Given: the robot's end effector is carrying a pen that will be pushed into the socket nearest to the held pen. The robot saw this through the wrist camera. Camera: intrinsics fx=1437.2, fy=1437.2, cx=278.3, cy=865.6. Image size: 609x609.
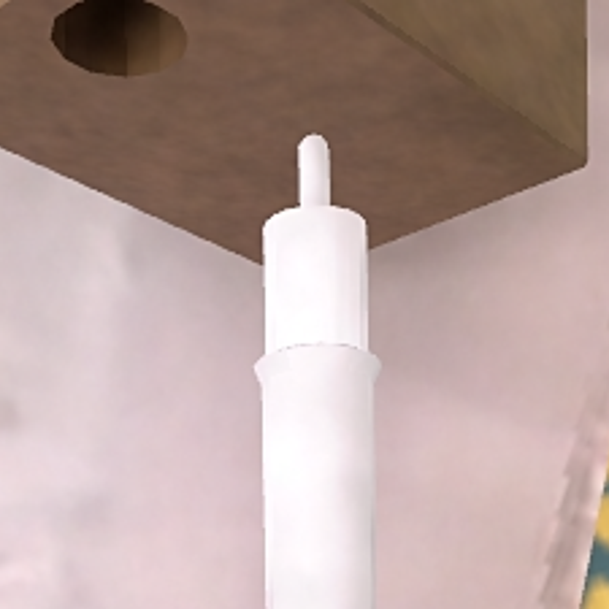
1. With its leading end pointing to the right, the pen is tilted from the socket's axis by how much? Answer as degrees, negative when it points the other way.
-1
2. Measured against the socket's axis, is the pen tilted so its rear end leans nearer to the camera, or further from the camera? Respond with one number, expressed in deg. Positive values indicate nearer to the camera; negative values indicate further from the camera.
-2
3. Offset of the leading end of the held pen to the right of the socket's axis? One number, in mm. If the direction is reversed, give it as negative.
+17.6
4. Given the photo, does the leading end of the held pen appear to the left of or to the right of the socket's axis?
right
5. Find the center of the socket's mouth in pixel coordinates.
[119, 38]
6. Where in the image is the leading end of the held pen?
[313, 135]
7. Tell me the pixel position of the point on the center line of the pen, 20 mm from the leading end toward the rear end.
[317, 353]
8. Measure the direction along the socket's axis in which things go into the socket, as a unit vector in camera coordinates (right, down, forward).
[-0.01, -1.00, 0.01]
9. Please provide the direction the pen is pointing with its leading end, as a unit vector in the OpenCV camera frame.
[-0.02, -1.00, -0.02]
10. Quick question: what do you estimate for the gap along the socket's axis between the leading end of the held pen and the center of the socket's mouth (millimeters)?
7.7
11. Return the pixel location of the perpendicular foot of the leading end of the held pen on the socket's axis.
[120, 123]
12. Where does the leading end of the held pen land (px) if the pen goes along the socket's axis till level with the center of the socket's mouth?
[312, 53]
